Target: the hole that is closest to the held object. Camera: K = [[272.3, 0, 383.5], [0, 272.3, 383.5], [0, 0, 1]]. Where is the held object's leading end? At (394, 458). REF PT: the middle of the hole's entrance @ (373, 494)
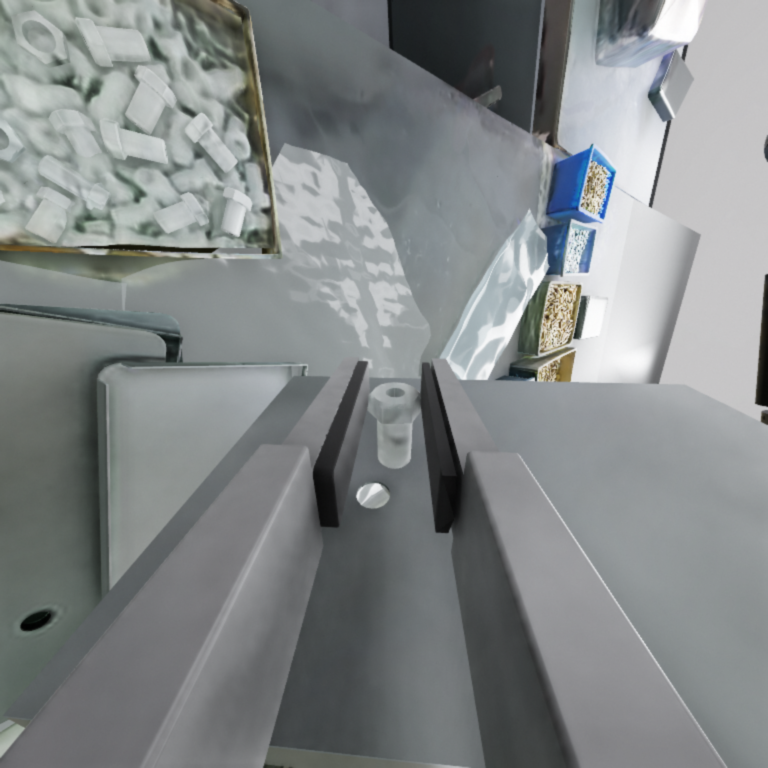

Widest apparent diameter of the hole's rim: 34 px
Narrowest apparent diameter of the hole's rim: 27 px
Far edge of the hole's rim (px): (373, 481)
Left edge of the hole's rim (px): (356, 494)
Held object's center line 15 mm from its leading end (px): (394, 420)
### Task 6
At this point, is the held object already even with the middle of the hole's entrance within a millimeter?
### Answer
No
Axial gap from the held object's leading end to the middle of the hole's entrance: 1.14 cm
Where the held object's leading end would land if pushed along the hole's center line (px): (393, 482)
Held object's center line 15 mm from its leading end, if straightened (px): (394, 420)
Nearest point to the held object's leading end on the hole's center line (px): (372, 468)
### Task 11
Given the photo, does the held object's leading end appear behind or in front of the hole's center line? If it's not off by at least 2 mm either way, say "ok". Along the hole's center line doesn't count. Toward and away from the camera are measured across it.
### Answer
Behind
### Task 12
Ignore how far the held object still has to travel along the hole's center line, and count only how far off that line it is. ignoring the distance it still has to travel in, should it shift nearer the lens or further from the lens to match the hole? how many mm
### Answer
nearer the lens, 4.9 mm
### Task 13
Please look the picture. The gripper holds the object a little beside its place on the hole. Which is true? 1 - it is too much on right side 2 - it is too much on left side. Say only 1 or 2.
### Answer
1
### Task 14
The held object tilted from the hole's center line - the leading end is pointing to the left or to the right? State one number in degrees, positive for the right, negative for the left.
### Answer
0
